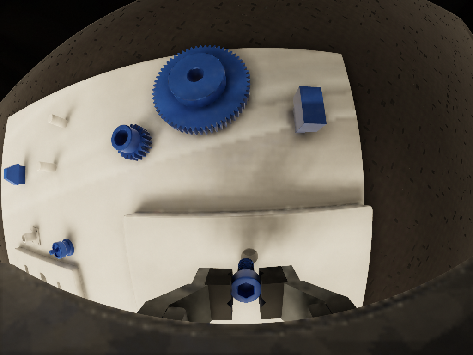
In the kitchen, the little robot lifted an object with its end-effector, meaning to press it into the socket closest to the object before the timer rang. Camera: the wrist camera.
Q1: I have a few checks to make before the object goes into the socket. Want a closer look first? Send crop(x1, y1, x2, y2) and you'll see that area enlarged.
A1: crop(180, 220, 280, 320)
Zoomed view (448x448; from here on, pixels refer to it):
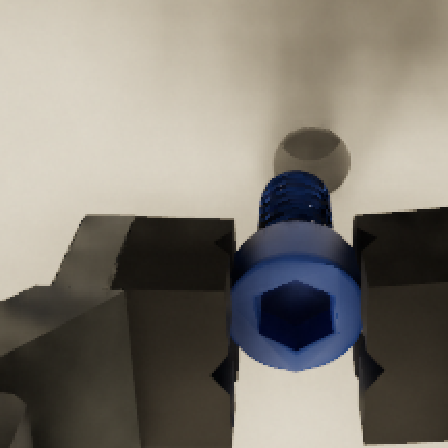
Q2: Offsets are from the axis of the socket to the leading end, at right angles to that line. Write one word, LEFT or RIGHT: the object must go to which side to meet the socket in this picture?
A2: RIGHT
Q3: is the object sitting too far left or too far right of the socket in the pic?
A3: too far left
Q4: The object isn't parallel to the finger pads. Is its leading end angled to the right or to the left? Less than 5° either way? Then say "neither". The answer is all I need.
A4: neither
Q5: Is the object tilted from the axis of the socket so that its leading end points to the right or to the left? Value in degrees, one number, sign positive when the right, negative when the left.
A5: 0
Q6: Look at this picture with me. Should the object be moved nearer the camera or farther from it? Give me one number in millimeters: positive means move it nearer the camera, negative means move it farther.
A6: +4 mm
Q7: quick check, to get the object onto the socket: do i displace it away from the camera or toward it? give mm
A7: toward the camera, 4 mm
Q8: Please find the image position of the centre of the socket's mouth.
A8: (312, 162)
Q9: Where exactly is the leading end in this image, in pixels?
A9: (295, 200)
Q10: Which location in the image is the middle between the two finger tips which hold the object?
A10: (294, 269)
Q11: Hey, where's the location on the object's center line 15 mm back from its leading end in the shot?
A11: (295, 253)
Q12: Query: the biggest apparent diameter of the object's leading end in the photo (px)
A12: 70 px
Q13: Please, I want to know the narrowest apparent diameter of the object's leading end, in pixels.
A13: 62 px
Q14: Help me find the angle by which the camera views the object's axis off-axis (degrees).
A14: 22°
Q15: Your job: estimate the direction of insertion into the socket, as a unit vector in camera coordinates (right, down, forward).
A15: [0.04, 0.05, 1.00]
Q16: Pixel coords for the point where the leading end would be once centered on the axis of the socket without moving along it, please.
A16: (312, 167)
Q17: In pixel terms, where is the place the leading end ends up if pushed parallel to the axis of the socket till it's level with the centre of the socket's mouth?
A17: (295, 195)
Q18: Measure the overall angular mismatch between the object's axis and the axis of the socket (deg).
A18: 1°
